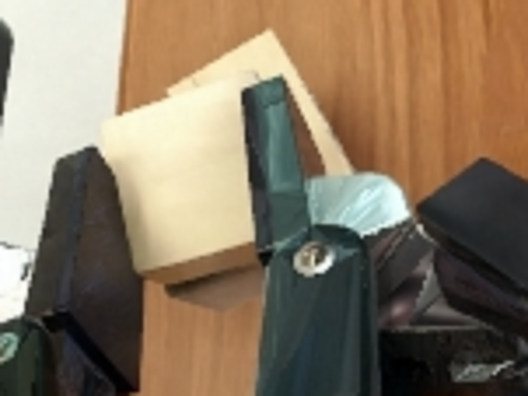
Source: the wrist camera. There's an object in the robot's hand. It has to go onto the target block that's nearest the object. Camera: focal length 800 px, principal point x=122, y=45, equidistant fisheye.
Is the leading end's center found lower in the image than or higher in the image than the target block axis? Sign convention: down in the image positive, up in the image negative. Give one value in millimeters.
-0.3
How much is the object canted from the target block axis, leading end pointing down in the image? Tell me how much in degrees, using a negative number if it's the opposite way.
0
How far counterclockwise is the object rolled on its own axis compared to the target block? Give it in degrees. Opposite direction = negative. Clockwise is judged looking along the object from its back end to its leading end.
-4
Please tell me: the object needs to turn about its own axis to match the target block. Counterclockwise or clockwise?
counterclockwise
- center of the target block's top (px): x=216, y=193
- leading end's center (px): x=218, y=191
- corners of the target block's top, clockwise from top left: x=124, y=150, x=263, y=89, x=319, y=240, x=165, y=299
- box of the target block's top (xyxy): [124, 89, 319, 299]
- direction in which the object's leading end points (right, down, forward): [0.41, 0.40, 0.82]
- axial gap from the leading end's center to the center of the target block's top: 0.2 mm
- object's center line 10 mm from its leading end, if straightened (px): x=199, y=177
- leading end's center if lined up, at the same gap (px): x=215, y=193
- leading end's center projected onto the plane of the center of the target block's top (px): x=218, y=191
